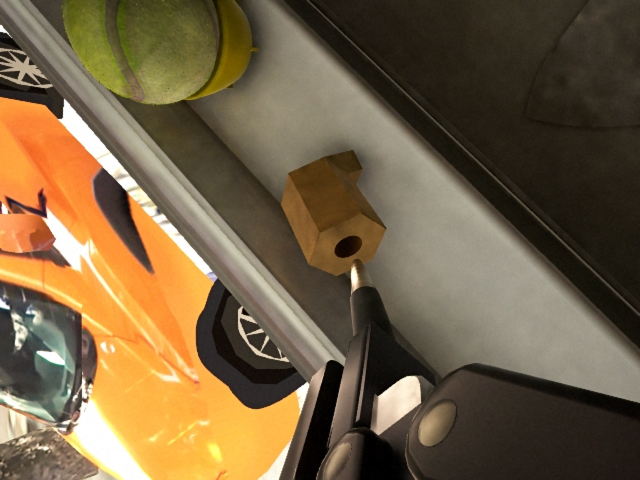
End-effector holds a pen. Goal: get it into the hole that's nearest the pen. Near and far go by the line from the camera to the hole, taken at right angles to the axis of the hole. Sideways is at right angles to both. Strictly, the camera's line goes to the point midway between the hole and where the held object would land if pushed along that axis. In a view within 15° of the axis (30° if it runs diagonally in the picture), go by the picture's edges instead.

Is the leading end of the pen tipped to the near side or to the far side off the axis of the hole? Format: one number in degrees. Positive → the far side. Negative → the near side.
+24
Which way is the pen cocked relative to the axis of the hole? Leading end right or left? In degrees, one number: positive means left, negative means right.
-9
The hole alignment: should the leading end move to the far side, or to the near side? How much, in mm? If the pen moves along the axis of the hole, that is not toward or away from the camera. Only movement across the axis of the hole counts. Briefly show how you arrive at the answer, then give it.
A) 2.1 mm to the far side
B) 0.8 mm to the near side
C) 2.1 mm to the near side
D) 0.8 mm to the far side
Leading end at (356, 262), hole at (348, 247)
Gap along the axis ≈ 10.3 mm
Pushed straight in, it lands at (346, 244)
Its miss has a component of 3.2 px to the near side
Scale that way ≈ 1.53 px/mm
Offset = 3.2 / 1.53 = 2.1 mm
So: A
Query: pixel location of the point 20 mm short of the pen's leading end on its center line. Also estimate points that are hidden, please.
(363, 292)
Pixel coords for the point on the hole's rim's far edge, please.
(352, 254)
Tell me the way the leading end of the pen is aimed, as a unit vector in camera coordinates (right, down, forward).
[-0.04, -0.46, 0.88]
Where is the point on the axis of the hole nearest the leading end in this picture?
(358, 264)
